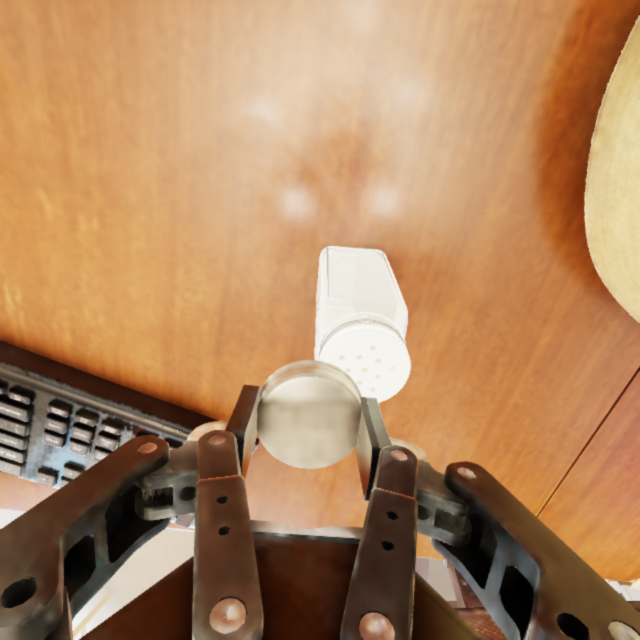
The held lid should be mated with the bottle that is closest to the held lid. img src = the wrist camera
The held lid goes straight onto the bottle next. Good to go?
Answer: Not yet. Tilt the held lid's back end 12 deg to the far side, pivoting on its leading end. Move the held lid 24 mm right and 11 mm to the near side. Then guide it straight on.
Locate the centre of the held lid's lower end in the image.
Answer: (310, 408)
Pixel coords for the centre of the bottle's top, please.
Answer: (364, 370)
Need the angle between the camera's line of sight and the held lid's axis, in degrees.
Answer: 29 deg
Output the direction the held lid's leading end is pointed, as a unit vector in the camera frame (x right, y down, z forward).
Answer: [0.00, -0.28, 0.96]
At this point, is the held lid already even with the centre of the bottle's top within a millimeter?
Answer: No
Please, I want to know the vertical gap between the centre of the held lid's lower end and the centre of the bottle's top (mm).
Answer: 11 mm
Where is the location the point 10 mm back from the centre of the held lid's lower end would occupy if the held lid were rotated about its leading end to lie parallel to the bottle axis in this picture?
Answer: (309, 425)
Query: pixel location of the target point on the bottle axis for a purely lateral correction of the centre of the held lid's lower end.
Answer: (367, 385)
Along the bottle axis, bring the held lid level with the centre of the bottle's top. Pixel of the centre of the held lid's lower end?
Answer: (311, 392)
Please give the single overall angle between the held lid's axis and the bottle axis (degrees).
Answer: 12 deg
